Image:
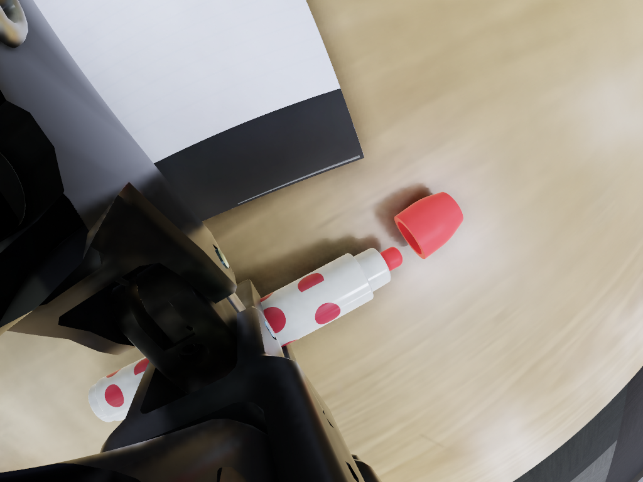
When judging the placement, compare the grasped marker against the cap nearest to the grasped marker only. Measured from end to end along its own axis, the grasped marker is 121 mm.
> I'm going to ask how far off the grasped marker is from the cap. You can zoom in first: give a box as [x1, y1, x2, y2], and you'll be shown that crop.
[270, 190, 440, 360]
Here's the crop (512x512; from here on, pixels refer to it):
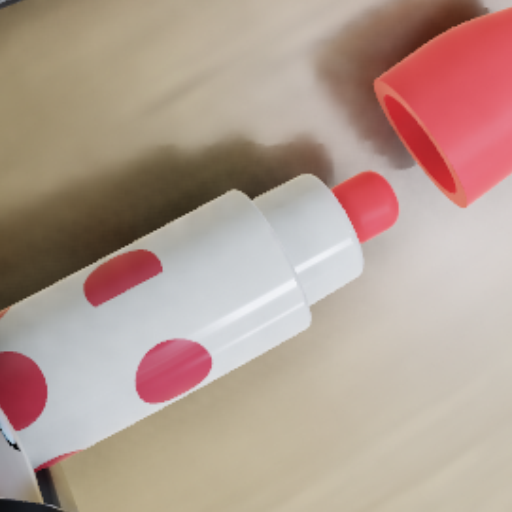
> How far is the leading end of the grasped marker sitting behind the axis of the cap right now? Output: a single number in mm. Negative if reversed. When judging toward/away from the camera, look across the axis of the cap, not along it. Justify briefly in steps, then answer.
Leading end at (388, 192), cap at (419, 144)
Gap along the axis ≈ 5.9 mm
Pushed straight in, it lands at (431, 161)
Its miss has a component of 0.9 px away from the viewer
Scale that way ≈ 1.64 px/mm
Offset = 0.9 / 1.64 = 0.5 mm
=> 0.5
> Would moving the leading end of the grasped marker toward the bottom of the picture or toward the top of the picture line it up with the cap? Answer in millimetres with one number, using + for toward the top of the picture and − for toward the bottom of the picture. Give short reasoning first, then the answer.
Leading end at (388, 192), cap at (419, 144)
Gap along the axis ≈ 5.9 mm
Pushed straight in, it lands at (431, 161)
Its miss has a component of 20.5 px toward the bottom of the picture
Scale that way ≈ 9.01 px/mm
Offset = 20.5 / 9.01 = 2.3 mm
=> 2.3
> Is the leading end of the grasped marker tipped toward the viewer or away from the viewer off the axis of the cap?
away
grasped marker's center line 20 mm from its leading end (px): (231, 279)
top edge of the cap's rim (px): (384, 95)
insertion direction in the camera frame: [0.82, -0.58, -0.04]
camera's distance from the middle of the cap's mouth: 11.1 cm
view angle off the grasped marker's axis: 72°
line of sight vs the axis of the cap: 79°
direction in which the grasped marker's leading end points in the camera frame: [0.88, -0.46, 0.13]
